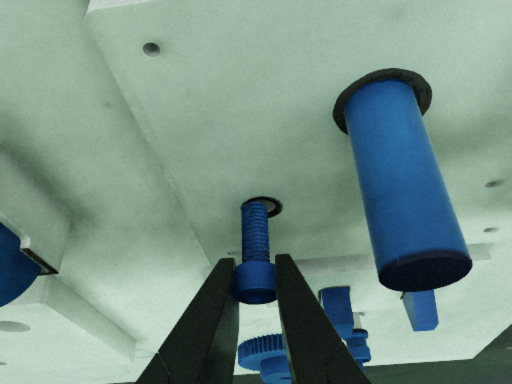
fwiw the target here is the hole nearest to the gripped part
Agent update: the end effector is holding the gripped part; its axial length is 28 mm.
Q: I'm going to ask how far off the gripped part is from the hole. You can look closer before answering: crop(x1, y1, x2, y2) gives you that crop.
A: crop(160, 140, 310, 290)
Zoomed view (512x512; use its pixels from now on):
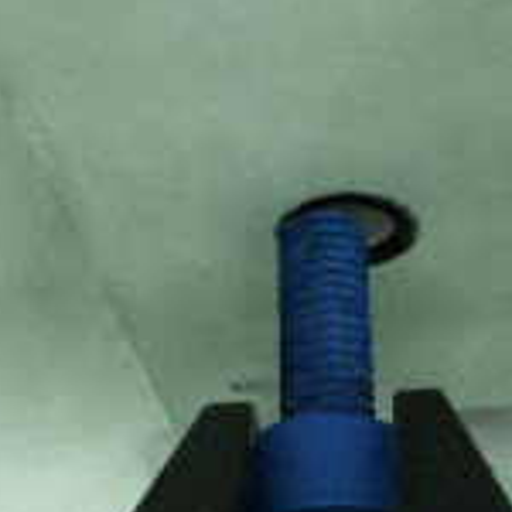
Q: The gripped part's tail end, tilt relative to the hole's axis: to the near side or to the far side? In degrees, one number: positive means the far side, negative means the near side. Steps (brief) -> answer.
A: If it were straight, the gripped part would be seen about 58° from end-on
It's seen about 58° from end-on
Its tail end leans 58 - 58 = 0°
So: 0
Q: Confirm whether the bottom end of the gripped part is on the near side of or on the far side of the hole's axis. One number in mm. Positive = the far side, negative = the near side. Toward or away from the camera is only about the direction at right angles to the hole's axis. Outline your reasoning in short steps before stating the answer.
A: Leading end at (322, 234), hole at (347, 232)
Gap along the axis ≈ 1.2 mm
Pushed straight in, it lands at (321, 223)
Its miss has a component of 10.6 px to the near side
Scale that way ≈ 6.02 px/mm
Offset = 10.6 / 6.02 = 1.8 mm
So: -1.8
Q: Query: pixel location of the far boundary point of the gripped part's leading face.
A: (323, 258)
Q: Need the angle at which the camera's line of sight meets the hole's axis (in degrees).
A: 58
